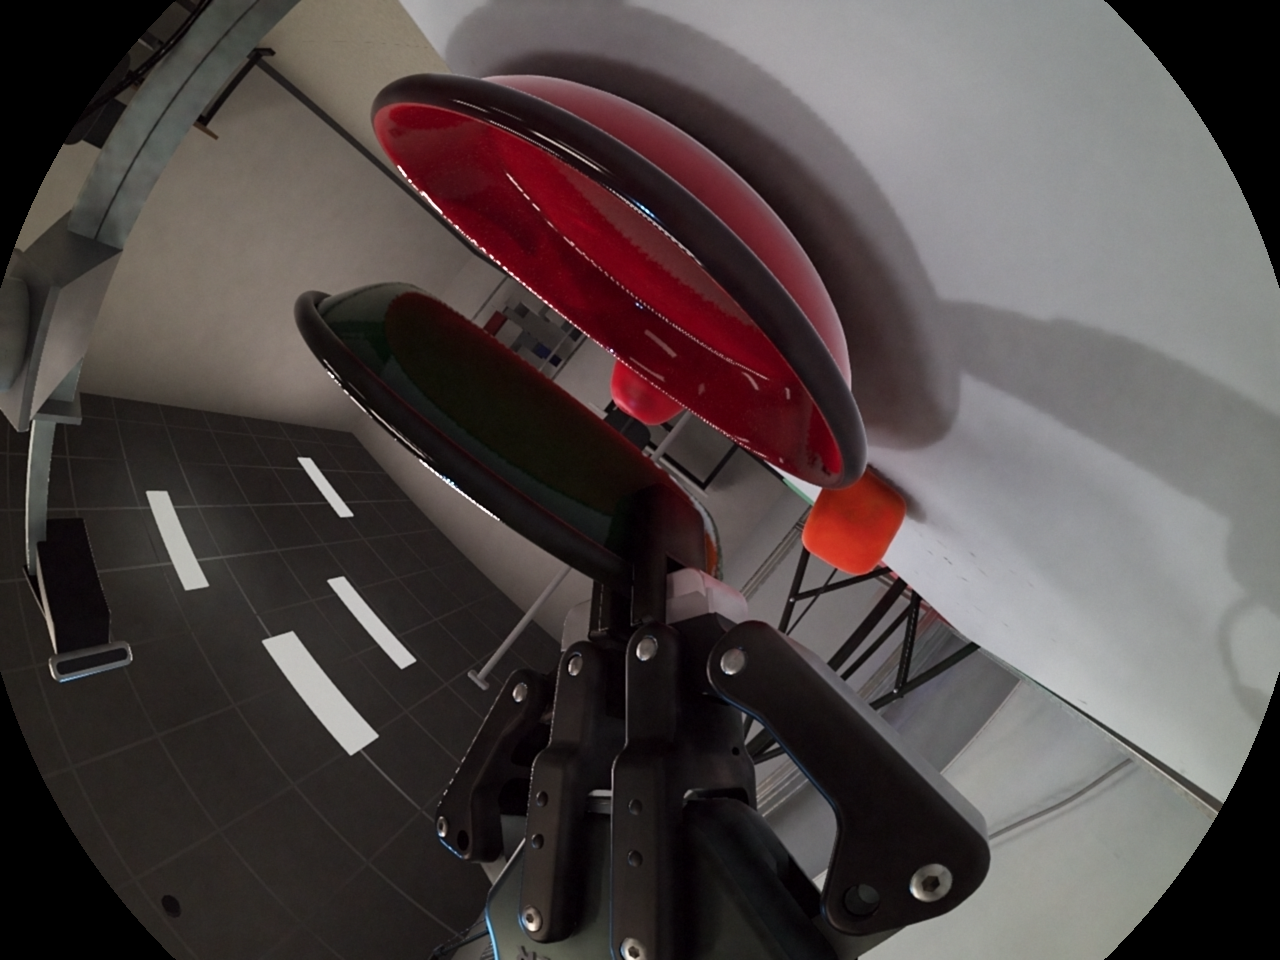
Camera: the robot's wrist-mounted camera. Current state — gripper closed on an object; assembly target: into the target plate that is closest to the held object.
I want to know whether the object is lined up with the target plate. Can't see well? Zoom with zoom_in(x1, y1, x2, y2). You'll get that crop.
zoom_in(190, 80, 960, 850)
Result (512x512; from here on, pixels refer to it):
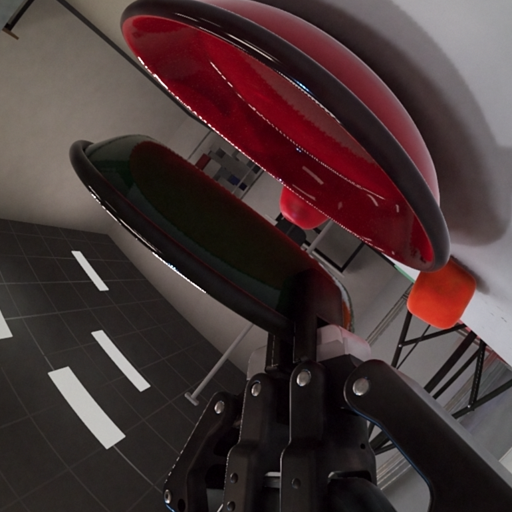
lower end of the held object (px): (246, 211)
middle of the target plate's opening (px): (272, 151)
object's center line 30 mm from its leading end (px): (219, 247)
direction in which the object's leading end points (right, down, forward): [0.61, -0.79, -0.01]
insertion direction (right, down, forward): [0.62, -0.78, -0.09]
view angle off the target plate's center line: 81°
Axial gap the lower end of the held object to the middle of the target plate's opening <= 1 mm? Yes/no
no
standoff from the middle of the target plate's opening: 40.4 mm
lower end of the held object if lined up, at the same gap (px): (232, 201)
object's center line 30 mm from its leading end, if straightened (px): (219, 247)
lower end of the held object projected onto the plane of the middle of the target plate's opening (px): (284, 163)
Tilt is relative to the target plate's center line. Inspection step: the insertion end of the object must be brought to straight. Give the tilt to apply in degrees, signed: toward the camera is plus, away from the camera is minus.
5°
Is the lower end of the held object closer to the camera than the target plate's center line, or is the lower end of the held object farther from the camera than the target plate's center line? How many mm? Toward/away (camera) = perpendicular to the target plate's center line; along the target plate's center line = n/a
Can't tell exactly from this view: somewhere between 1.0 mm farther and 19.0 mm farther. A closer look or another angle would help.
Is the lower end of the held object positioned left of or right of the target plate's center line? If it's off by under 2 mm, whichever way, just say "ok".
right
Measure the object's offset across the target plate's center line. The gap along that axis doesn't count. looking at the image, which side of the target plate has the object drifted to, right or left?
right
